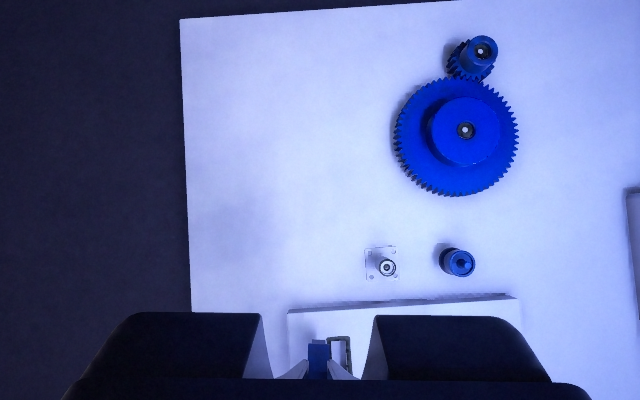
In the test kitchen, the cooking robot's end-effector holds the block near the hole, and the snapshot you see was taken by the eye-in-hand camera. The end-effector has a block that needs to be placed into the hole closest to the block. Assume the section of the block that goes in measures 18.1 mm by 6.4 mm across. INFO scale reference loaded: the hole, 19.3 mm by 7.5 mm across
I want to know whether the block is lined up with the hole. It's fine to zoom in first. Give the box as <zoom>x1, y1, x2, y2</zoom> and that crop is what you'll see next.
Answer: <zoom>270, 290, 370, 390</zoom>
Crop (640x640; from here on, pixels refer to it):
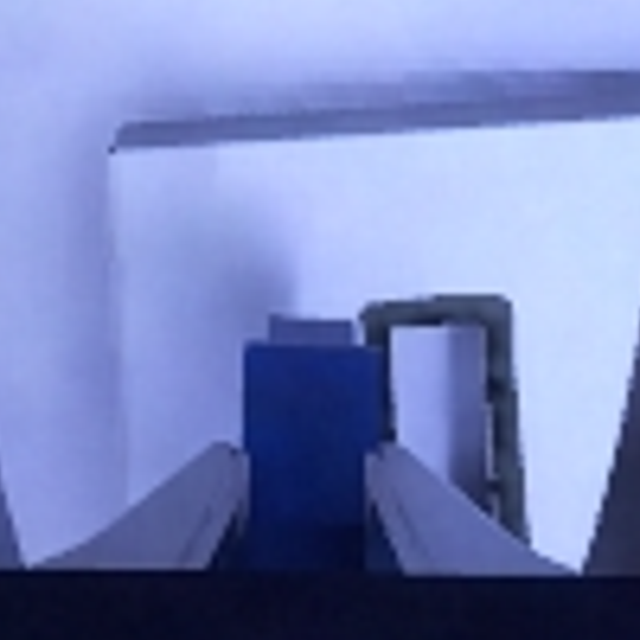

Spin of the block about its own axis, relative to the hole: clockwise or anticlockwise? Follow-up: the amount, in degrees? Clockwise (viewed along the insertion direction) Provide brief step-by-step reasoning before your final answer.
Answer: Across its leading end, its midline runs from [263, 443] to [351, 446]
Matched to the hole, that would run from [263, 448] to [351, 442]
So it's rolled about 6° clockwise
Answer: clockwise, 6°

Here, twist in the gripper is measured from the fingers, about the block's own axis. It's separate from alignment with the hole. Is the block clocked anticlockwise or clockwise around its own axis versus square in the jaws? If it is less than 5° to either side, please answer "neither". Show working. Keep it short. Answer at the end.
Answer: Across its leading end, its midline runs from [263, 443] to [351, 446]
Square in the fingers, that would run from [263, 444] to [351, 445]
So it's rolled about 1° clockwise
Answer: neither

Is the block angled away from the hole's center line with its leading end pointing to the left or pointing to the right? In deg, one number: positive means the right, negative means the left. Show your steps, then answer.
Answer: Leading end at [307, 445]
20 mm back along its center line: [306, 563]
If it were straight, that would be at [302, 563]
The difference has a component of 3.6 px to the right
At about 15.69 px/mm, that's 3.6 / 15.69 = 0.2 mm
Its back end leans asin(0.2 / 20) = 1° that way, so its leading end points to the left
Answer: -1

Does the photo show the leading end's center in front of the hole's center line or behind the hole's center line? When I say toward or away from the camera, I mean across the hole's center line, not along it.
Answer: in front

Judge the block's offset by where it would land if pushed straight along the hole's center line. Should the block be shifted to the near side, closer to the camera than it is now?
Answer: No

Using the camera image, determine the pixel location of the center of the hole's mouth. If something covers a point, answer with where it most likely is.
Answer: [445, 451]

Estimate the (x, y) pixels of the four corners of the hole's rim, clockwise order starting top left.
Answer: [388, 327], [485, 321], [501, 577], [404, 582]

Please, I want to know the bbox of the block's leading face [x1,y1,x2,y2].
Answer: [258, 315, 355, 575]

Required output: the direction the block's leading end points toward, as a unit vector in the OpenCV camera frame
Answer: [0.00, 0.06, 1.00]

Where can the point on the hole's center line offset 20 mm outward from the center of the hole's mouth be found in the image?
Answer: [458, 562]

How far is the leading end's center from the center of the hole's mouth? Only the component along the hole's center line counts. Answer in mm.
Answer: 12.0 mm

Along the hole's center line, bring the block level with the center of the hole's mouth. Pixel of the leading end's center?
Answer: [309, 386]
